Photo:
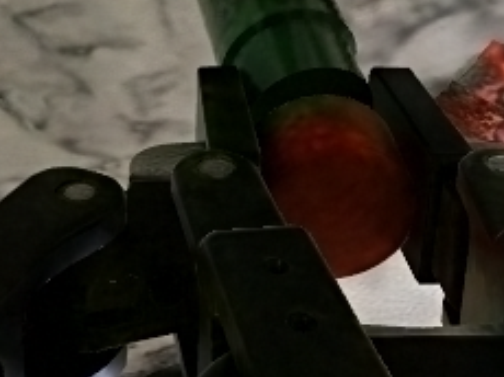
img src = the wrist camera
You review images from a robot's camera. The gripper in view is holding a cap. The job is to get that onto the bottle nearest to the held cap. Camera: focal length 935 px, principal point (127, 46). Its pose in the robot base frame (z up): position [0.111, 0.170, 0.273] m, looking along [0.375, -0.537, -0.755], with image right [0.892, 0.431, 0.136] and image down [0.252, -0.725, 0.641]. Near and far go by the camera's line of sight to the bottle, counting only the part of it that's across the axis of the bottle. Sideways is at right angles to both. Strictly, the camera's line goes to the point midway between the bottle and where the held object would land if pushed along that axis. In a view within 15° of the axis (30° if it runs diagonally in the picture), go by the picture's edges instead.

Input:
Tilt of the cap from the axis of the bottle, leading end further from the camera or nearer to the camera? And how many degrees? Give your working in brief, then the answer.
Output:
Leading end at (316, 160)
10 mm back along its center line: (328, 197)
If it were straight, that would be at (334, 206)
The difference has a component of 9.3 px nearer to the camera
At about 3.89 px/mm, that's 9.3 / 3.89 = 2.4 mm
Its back end leans asin(2.4 / 10) = 14° that way, so its leading end points further from the camera
So: 14 degrees further

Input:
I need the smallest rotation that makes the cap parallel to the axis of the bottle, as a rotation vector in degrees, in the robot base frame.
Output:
[8, 12, 0]

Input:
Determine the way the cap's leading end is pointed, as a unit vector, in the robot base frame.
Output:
[0.20, -0.13, -0.97]

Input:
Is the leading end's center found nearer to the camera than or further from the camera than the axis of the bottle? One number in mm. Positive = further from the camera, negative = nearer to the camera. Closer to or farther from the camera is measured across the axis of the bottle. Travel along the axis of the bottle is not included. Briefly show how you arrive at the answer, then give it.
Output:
Leading end at (316, 160), bottle at (309, 116)
Gap along the axis ≈ 9.4 mm
Pushed straight on, it lands at (301, 120)
Its miss has a component of 0.8 px further from the camera
Scale that way ≈ 3.88 px/mm
Offset = 0.8 / 3.88 = 0.2 mm
So: +0.2
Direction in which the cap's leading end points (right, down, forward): [-0.01, -0.48, 0.88]
